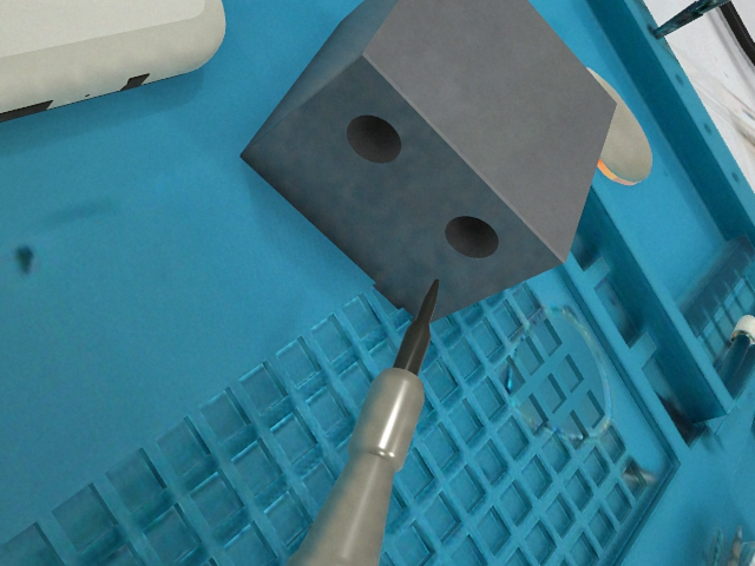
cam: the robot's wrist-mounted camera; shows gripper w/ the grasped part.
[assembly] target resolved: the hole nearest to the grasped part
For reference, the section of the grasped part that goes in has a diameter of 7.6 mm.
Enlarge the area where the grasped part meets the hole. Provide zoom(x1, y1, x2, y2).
zoom(340, 180, 600, 440)
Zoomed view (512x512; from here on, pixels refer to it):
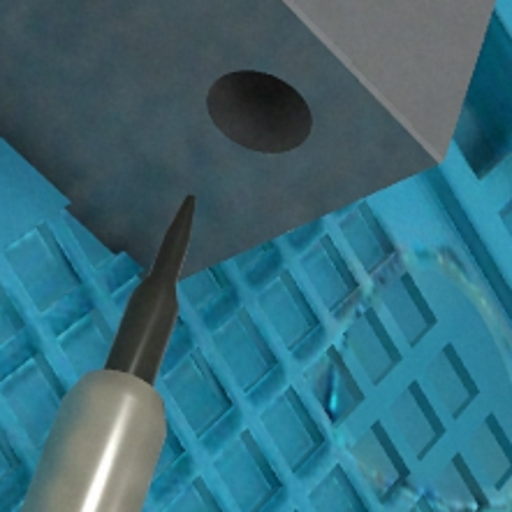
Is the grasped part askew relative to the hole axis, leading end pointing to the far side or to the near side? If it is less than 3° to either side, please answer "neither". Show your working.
If it were straight, the grasped part would be seen about 49° from end-on
It's seen about 54° from end-on
Its rear end leans 54 - 49 = 5° to the far side, so its leading end points to the near side
Final answer: near side
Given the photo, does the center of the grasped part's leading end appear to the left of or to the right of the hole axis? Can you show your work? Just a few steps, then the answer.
Leading end at (191, 197), hole at (258, 112)
Gap along the axis ≈ 8.9 mm
Pushed straight in, it lands at (226, 119)
Its miss has a component of 27.1 px left
Scale that way ≈ 12.85 px/mm
Offset = 27.1 / 12.85 = 2.1 mm
Final answer: left
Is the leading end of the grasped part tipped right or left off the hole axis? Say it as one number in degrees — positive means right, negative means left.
-4
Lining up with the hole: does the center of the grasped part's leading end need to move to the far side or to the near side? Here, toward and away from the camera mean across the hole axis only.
near side
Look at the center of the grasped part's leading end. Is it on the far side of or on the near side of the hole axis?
far side
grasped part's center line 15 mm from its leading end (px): (134, 360)
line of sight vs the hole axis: 45°
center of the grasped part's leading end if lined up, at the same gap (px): (224, 191)
